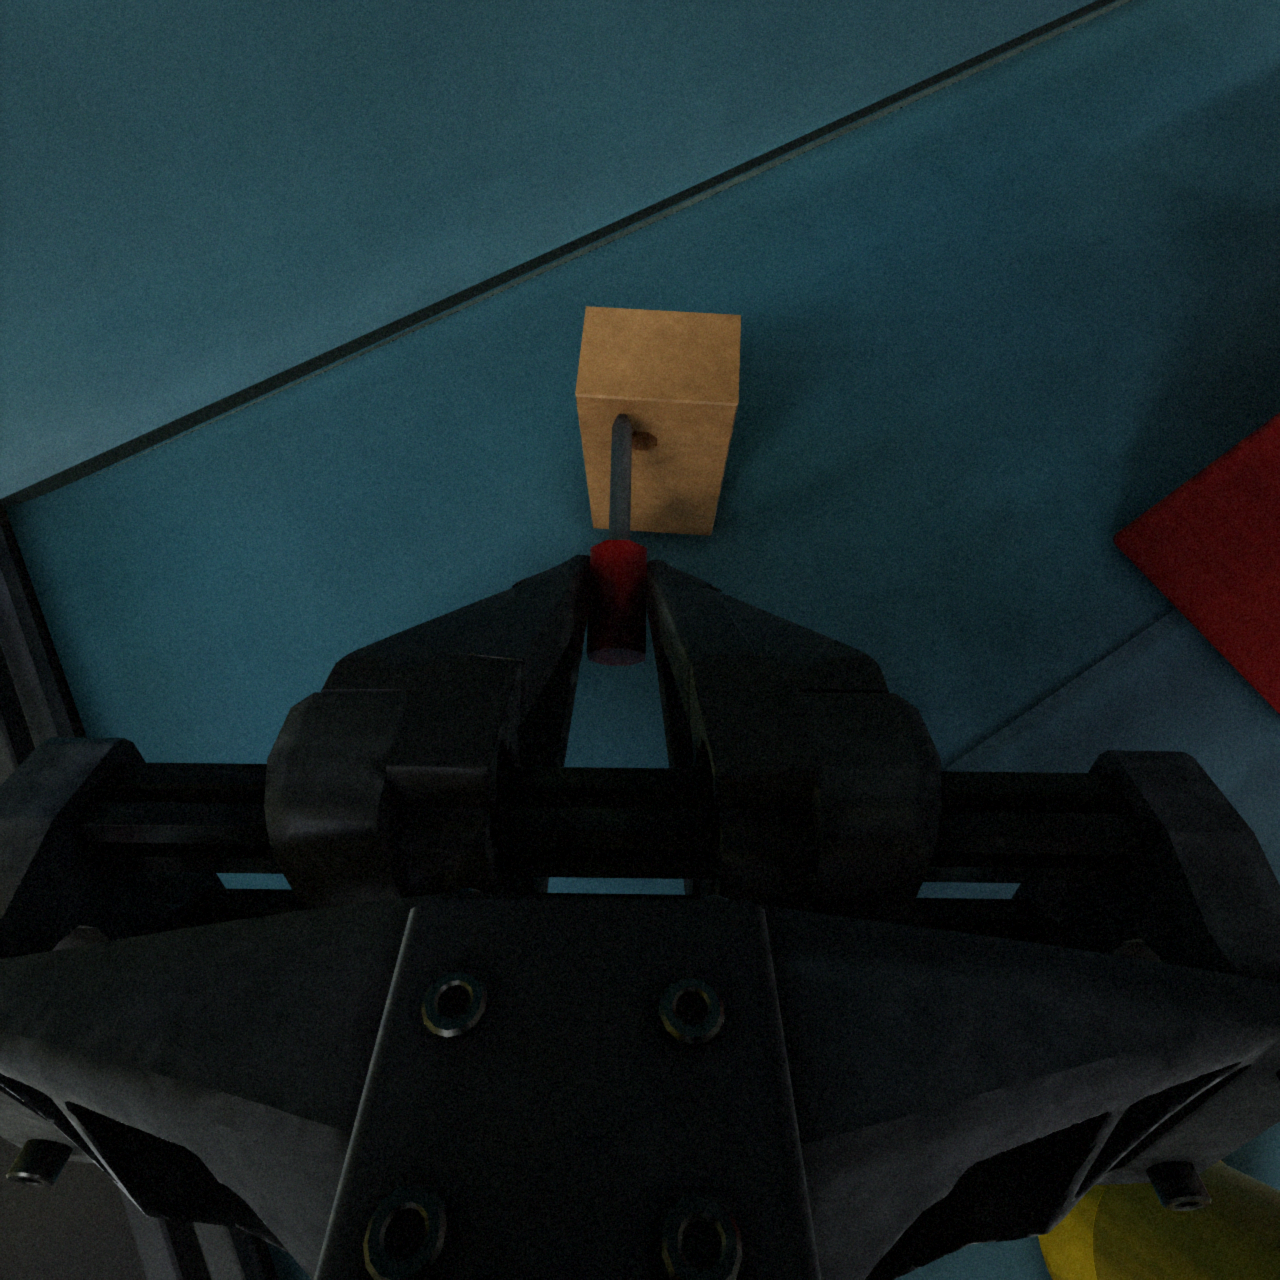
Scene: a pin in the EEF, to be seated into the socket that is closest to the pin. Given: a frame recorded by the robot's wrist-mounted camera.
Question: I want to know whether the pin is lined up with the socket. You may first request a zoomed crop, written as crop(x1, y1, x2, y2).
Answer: crop(520, 310, 730, 520)
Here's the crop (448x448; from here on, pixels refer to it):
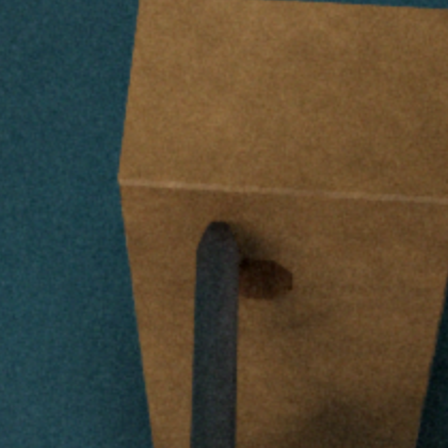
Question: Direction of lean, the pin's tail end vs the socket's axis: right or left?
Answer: Right
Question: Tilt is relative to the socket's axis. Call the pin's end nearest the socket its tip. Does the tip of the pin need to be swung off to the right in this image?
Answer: Yes.
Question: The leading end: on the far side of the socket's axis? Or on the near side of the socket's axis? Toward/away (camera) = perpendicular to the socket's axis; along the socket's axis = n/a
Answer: Near side
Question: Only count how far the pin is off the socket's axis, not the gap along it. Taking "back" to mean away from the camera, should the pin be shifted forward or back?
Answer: back
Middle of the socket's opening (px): (259, 279)
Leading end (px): (218, 225)
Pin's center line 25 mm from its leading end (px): (214, 412)
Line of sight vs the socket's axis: 55°
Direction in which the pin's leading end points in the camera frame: [0.01, -0.94, 0.33]
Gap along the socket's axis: 1.0 mm
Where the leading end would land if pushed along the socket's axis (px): (219, 219)
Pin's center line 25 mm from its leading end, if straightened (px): (201, 411)
